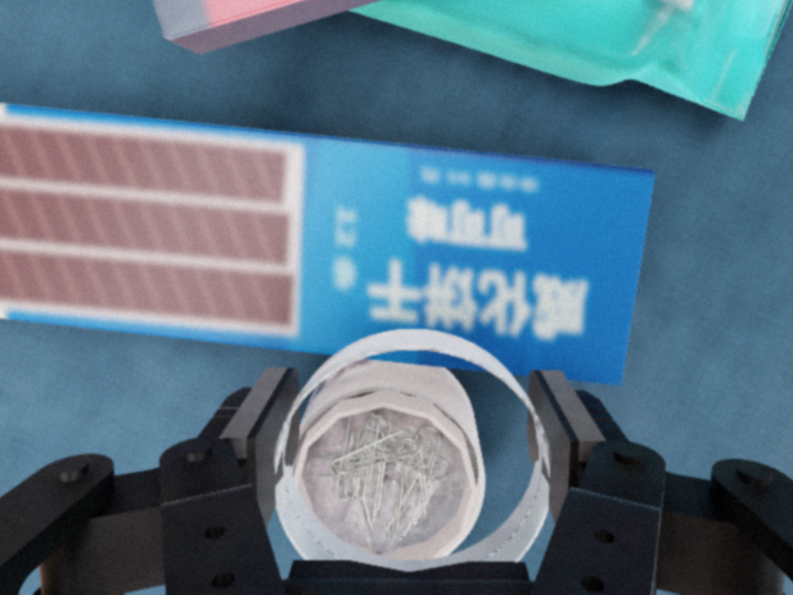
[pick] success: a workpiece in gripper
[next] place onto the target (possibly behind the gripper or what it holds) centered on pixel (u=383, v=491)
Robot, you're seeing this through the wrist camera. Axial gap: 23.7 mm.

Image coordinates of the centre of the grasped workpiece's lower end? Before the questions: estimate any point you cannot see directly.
(412, 448)
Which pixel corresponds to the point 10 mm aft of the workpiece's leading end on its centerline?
(412, 472)
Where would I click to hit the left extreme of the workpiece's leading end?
(288, 441)
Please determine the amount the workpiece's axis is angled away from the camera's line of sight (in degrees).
29 degrees
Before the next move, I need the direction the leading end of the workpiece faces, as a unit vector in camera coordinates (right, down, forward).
[0.00, -0.16, 0.99]
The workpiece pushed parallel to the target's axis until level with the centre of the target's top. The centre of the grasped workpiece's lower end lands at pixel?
(413, 405)
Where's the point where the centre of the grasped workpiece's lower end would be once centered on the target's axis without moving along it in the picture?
(378, 547)
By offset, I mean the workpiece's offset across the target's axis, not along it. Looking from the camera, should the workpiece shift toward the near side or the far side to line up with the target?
Far side
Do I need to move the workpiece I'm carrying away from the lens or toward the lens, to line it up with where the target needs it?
I need to move it away from the lens.
